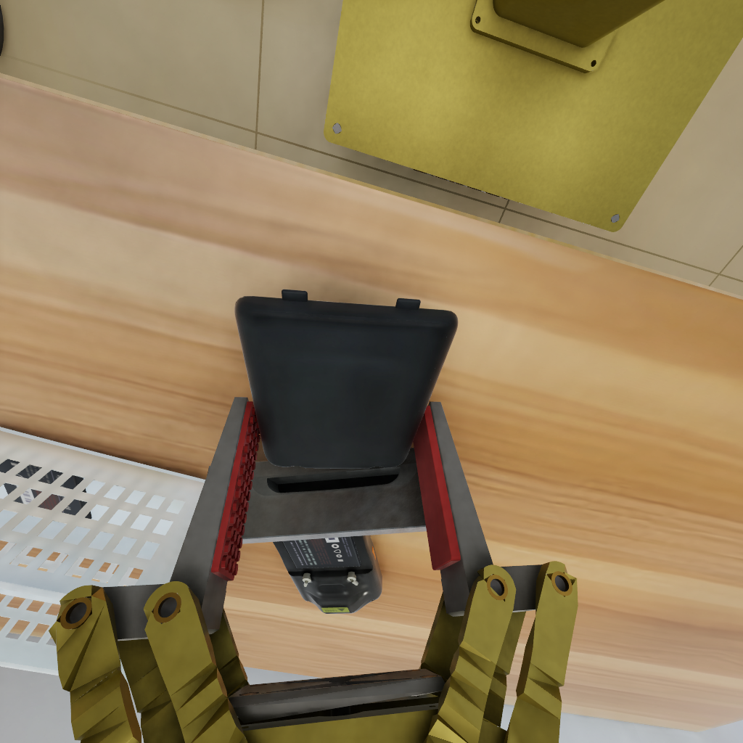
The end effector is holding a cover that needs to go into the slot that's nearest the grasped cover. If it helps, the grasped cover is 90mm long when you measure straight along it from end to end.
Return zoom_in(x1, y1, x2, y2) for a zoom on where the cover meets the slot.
zoom_in(100, 180, 520, 600)
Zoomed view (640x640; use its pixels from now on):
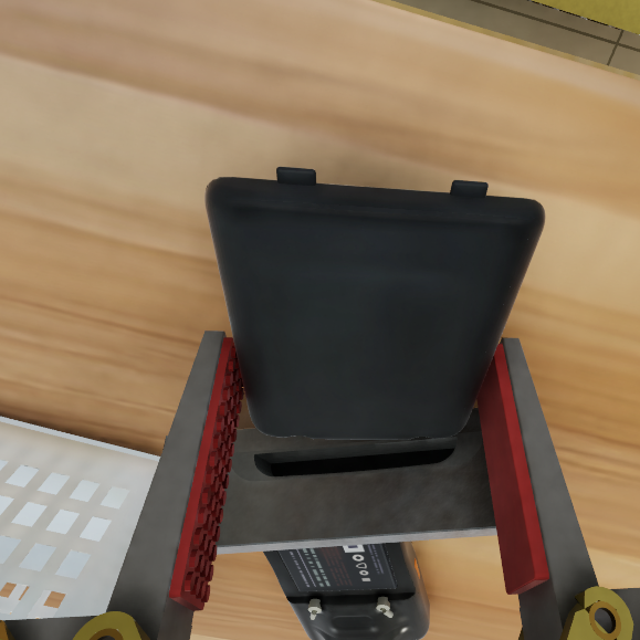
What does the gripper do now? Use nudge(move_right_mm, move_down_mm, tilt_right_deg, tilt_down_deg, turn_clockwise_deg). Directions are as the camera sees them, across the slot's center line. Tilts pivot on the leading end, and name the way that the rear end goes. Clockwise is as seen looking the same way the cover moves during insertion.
nudge(-4.3, 5.6, -15, 14, 0)
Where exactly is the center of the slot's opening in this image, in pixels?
(353,458)
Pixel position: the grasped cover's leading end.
(361,432)
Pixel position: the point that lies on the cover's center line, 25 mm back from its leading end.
(365,386)
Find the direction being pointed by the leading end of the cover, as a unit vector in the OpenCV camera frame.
[-0.12, 0.70, 0.71]
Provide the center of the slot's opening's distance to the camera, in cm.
16.7 cm
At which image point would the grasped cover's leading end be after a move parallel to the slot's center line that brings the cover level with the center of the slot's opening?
(367,440)
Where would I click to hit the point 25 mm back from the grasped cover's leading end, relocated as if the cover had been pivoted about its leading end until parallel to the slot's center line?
(340,407)
